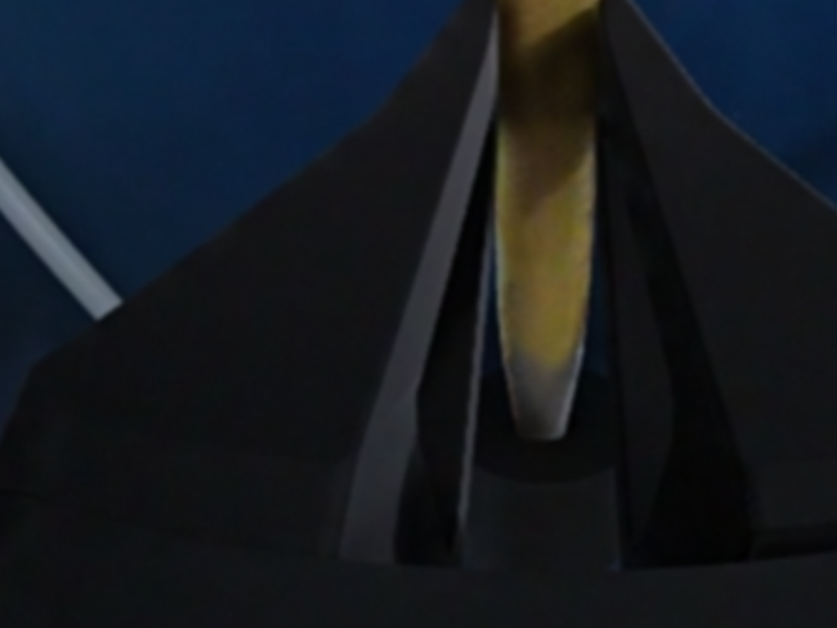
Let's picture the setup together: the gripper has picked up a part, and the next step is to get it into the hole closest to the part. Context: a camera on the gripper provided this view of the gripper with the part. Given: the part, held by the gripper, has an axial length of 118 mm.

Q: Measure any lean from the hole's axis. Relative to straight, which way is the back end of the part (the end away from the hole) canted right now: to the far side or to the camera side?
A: Camera side
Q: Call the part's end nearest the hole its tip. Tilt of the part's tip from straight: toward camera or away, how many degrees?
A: Away, 12°
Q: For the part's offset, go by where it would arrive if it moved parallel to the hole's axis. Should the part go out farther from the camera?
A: Yes
